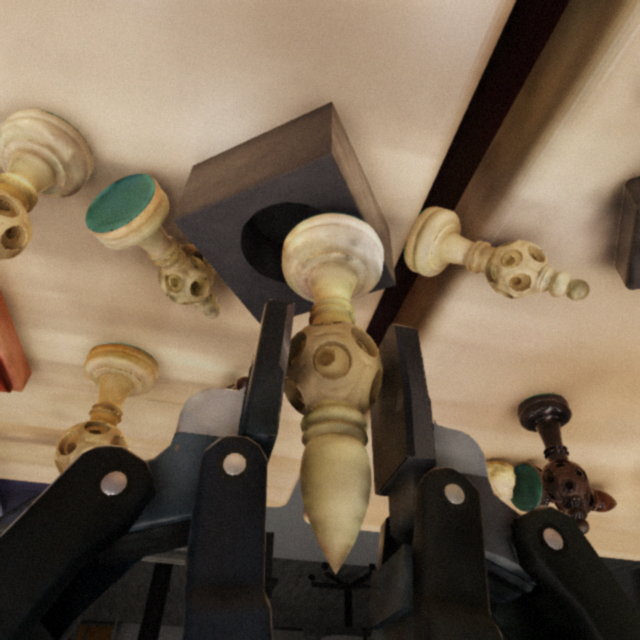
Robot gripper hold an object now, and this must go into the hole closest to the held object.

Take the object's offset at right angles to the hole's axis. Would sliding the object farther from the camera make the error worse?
No

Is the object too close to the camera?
Yes.

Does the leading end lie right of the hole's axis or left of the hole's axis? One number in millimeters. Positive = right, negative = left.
13

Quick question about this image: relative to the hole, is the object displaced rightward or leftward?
It's displaced rightward.

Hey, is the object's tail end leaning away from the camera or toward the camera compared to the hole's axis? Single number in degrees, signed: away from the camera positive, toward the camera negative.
0

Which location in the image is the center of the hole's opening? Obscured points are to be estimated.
(292, 246)

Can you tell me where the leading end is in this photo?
(332, 252)

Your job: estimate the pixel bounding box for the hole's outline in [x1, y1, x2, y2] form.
[240, 202, 344, 284]

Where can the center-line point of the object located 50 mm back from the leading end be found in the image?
(331, 389)

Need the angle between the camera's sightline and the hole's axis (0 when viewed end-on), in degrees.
40 degrees

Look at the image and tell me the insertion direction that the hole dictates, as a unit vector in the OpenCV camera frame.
[0.02, -0.74, 0.67]

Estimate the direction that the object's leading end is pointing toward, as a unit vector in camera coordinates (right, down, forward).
[0.02, -0.75, 0.66]

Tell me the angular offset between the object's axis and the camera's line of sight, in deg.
41 degrees

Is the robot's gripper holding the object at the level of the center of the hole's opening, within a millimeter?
No

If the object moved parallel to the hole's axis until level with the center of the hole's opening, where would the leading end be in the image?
(332, 240)

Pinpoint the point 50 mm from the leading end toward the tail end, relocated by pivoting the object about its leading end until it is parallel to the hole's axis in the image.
(331, 388)
